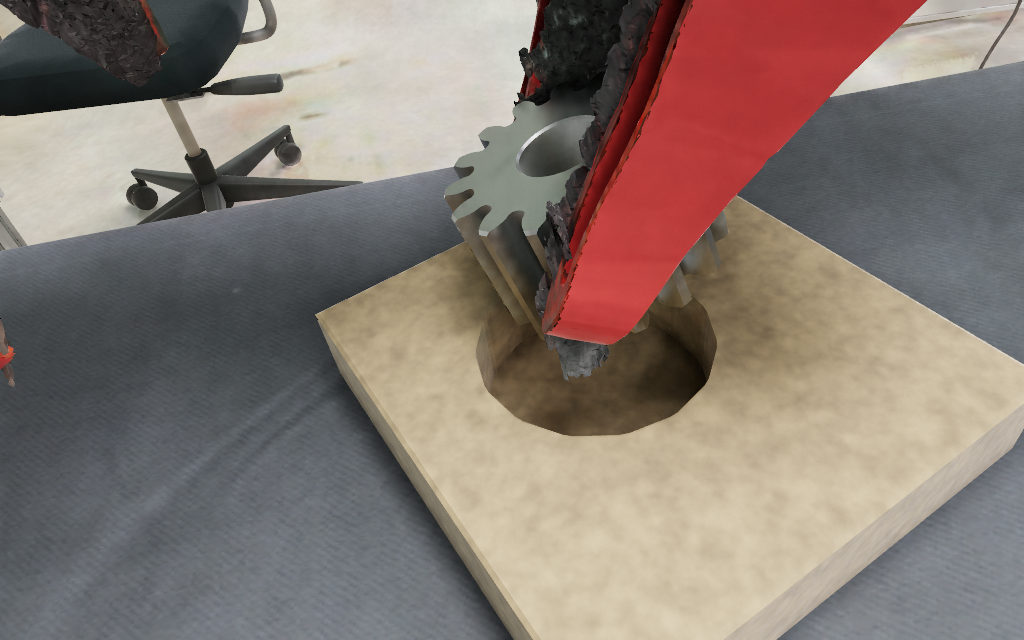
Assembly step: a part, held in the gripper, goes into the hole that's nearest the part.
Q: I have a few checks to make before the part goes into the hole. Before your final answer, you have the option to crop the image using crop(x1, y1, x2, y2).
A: crop(310, 30, 800, 520)
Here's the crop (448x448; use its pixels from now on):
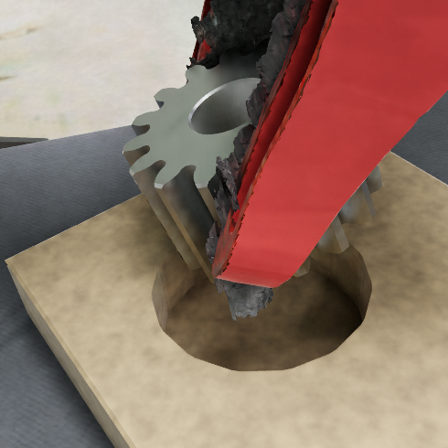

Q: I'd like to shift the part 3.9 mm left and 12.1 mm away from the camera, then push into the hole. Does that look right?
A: No. That move goes the wrong way. Swing the part's tail end 17° right, pivoting on its lower end. Move the part 3.9 mm left and 12.1 mm toward the camera. Then guide it straight in.
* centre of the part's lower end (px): [275, 207]
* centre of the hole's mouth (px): [259, 283]
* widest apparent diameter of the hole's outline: 219 px
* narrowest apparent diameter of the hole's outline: 158 px
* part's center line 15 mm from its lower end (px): [249, 150]
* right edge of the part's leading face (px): [381, 176]
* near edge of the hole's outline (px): [262, 372]
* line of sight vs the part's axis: 52°
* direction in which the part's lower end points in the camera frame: [0.41, 0.66, 0.63]
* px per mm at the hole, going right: 5.1
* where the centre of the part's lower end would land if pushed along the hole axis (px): [276, 240]
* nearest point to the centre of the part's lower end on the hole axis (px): [256, 250]
